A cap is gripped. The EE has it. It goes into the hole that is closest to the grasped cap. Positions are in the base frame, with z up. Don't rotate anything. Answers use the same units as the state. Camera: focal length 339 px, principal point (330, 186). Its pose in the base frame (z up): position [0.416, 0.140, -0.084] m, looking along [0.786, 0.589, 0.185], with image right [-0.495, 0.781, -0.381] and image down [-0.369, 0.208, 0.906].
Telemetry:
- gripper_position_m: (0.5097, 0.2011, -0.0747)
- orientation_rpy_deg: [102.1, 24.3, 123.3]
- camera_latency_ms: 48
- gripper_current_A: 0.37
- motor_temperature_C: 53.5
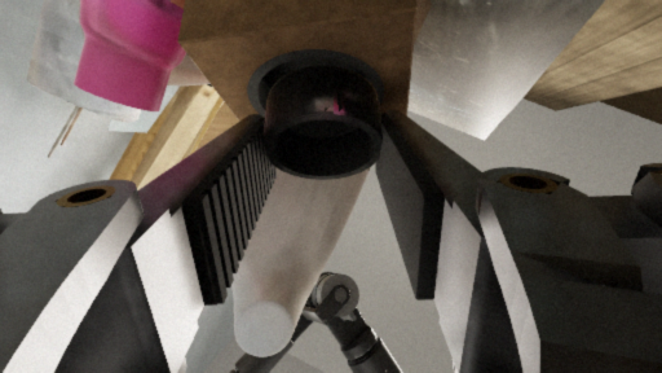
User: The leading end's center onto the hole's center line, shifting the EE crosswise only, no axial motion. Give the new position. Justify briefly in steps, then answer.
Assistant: Now at (0.5097, 0.2011, -0.0747)
Move by (0.0021, -0.0006, 0.0018)
x: 0.5097 + 0.0021 = 0.5118
y: 0.2011 - 0.0006 = 0.2005
z: -0.0747 + 0.0018 = -0.0729
Answer: (0.5118, 0.2005, -0.0729)

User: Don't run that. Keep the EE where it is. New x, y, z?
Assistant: (0.5097, 0.2011, -0.0747)
